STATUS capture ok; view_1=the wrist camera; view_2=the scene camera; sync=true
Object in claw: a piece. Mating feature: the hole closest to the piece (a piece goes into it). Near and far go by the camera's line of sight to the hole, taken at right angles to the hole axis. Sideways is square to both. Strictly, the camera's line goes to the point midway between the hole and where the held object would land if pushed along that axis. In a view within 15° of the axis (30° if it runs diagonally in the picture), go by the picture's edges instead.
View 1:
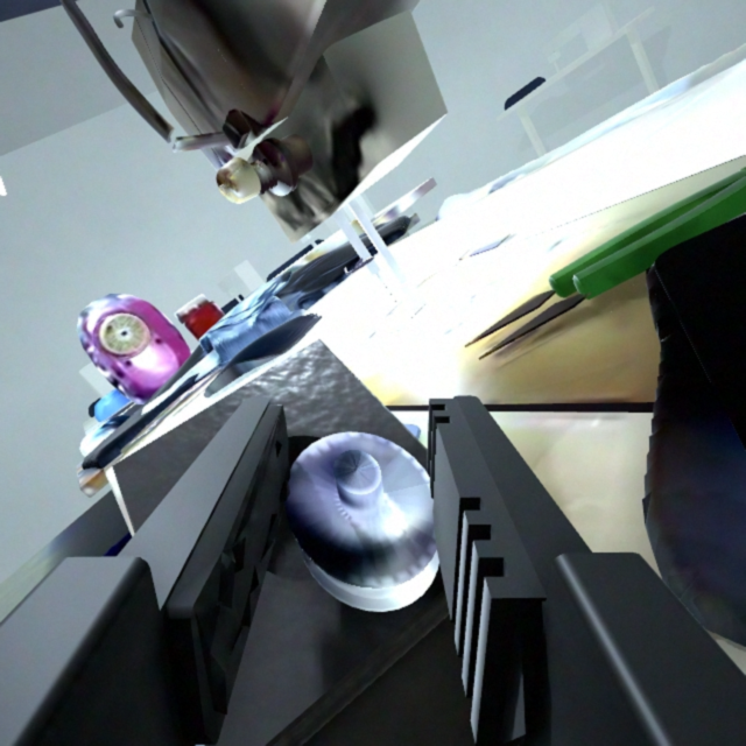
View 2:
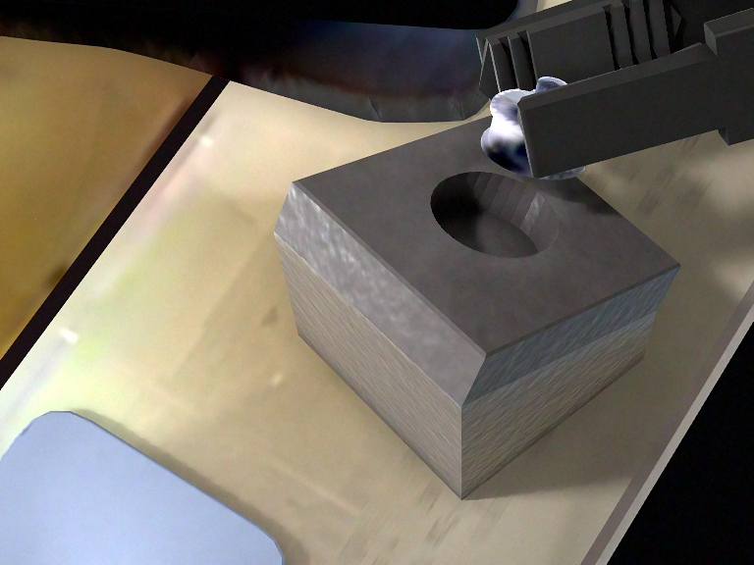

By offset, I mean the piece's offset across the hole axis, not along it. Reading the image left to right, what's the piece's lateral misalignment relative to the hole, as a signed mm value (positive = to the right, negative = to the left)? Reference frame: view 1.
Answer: +7.0 mm
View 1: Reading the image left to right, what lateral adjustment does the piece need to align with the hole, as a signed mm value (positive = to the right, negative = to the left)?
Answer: -7.0 mm
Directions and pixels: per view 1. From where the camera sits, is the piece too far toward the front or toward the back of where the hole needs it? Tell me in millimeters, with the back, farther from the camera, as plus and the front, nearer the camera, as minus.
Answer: -15.0 mm
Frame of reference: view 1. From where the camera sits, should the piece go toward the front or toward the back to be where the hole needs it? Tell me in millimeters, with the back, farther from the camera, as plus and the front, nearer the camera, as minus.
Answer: +15.0 mm
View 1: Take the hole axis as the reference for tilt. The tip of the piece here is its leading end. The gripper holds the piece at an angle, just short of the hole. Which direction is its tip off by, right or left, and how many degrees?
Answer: Left, 8.4 degrees
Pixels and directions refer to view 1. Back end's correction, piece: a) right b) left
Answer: b
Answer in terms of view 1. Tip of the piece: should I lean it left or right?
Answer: Right.
